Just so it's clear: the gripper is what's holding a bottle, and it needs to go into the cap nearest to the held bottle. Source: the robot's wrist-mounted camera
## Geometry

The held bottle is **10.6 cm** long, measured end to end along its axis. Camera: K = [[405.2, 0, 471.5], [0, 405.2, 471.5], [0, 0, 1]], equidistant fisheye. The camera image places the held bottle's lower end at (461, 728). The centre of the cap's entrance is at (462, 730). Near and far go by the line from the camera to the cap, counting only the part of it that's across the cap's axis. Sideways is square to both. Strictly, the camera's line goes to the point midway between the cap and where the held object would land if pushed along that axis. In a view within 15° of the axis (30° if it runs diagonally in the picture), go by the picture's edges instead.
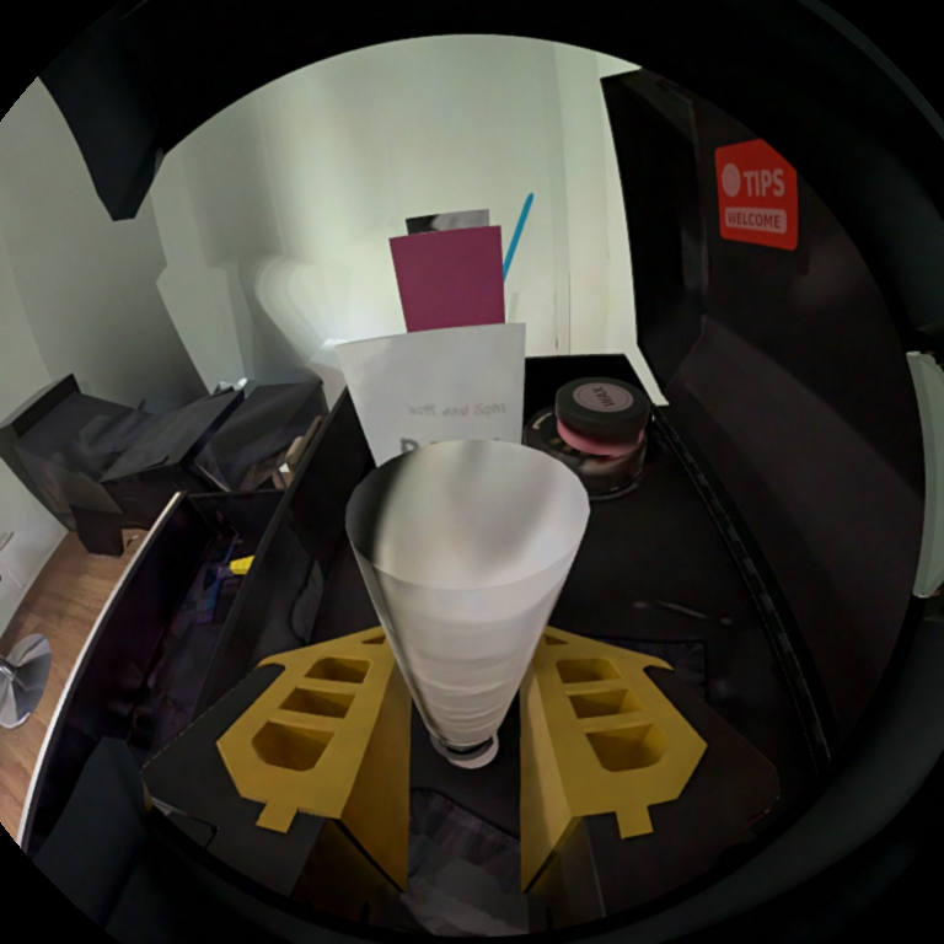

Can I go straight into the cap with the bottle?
Not yet. Tilt the bottle's upper end 7 degrees to the left and 3 degrees further from the camera, pivoting on its lower end. Then slide it straight in.
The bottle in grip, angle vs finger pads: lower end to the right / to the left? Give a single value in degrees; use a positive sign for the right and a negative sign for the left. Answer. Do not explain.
-1
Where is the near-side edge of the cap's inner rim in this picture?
(474, 752)
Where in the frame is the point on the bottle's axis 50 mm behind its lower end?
(463, 673)
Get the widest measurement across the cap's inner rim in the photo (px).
54 px
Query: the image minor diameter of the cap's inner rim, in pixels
48 px
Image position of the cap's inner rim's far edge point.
(452, 708)
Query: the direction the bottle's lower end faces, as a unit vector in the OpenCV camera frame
[-0.03, 0.78, 0.62]
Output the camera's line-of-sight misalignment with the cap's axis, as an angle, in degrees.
17 degrees
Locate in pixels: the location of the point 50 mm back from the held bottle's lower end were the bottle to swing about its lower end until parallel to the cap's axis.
(436, 673)
